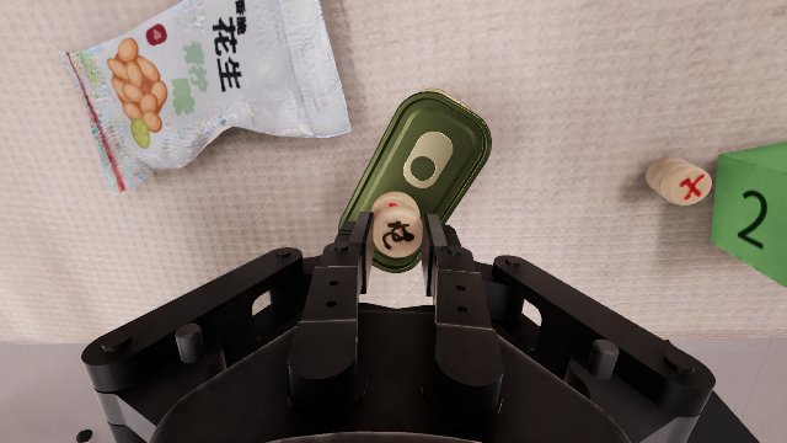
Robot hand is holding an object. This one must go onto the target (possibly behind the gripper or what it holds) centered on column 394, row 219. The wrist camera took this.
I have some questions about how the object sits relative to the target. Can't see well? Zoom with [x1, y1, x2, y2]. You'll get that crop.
[320, 150, 450, 280]
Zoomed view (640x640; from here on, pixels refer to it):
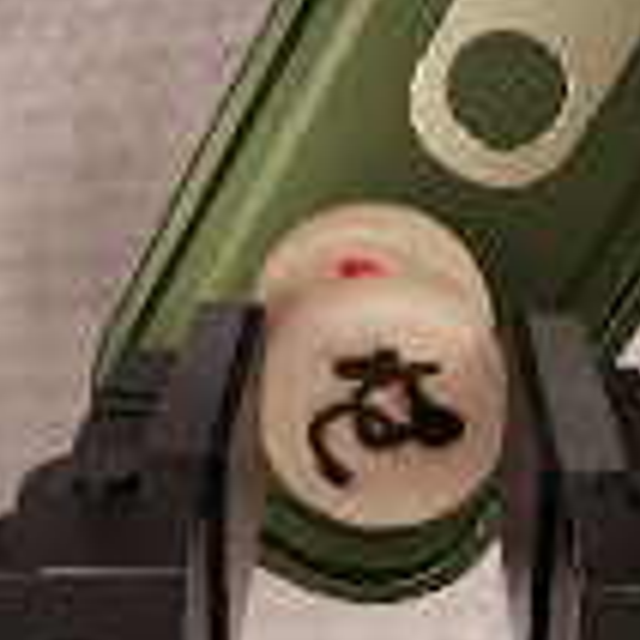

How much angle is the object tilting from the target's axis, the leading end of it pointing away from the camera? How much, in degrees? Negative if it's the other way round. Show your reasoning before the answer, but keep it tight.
If it were straight, the object would be seen about 24° from end-on
It's seen about 22° from end-on
Its tail end leans 24 - 22 = 2° toward the camera, so its leading end points away from the camera
So: 2

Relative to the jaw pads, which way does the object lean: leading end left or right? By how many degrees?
0°

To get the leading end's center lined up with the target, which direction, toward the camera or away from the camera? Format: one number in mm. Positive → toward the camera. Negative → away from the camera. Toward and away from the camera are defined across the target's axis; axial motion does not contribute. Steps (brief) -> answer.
Leading end at (384, 381), target at (364, 341)
Gap along the axis ≈ 2.0 mm
Pushed straight on, it lands at (386, 373)
Its miss has a component of 24.0 px away from the camera
Scale that way ≈ 9.11 px/mm
Offset = 24.0 / 9.11 = 2.6 mm
So: 2.6
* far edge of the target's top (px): (334, 441)
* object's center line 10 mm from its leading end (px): (383, 421)
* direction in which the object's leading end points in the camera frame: [0.02, -0.36, 0.93]
